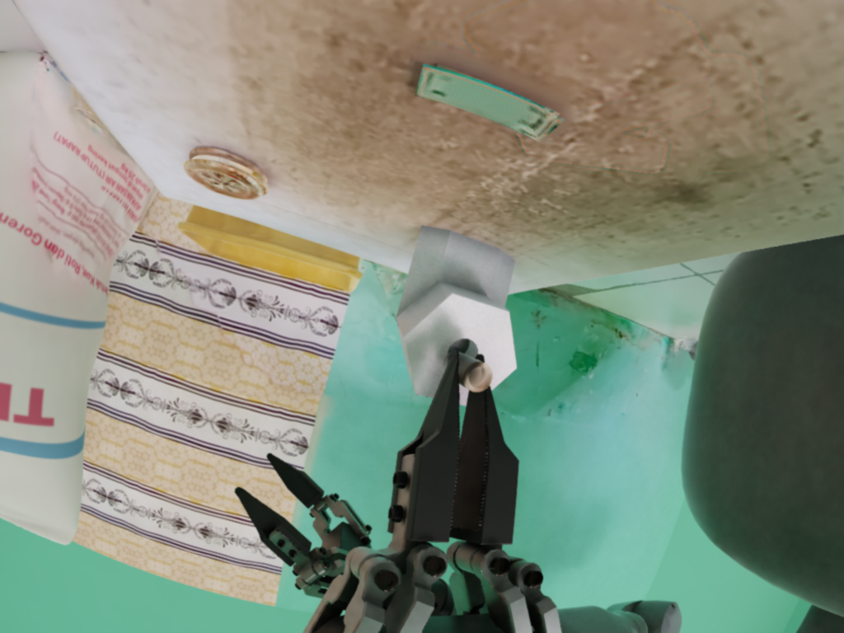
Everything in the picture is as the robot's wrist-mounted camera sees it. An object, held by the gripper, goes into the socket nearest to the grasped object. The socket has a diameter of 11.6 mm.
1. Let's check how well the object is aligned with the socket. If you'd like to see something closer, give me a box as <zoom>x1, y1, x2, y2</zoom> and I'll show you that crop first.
<zoom>400, 320, 510, 430</zoom>
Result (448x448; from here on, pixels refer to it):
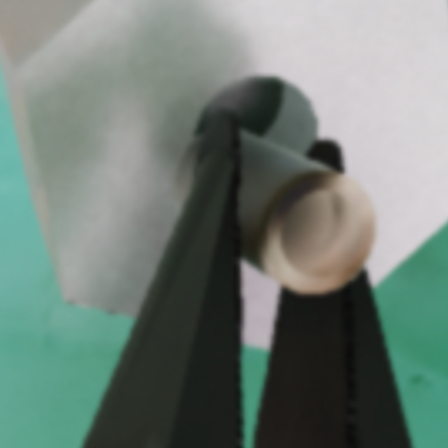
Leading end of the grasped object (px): x=222, y=181
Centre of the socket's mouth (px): x=257, y=136
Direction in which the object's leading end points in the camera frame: [-0.29, -0.09, 0.95]
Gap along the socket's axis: 6 mm
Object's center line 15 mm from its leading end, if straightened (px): x=265, y=247
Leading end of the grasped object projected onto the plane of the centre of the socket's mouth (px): x=205, y=156
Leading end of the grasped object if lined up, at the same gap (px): x=275, y=160

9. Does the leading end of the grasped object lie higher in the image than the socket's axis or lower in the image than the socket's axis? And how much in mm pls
2 mm lower

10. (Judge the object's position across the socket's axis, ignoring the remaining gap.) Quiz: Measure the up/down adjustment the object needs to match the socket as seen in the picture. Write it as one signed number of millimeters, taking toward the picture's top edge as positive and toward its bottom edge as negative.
+2 mm

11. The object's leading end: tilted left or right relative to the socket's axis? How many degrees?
8.4° left

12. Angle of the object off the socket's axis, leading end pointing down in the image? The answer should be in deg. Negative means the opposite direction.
8.2

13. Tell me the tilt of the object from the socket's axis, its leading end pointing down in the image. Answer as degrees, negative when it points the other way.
8.2
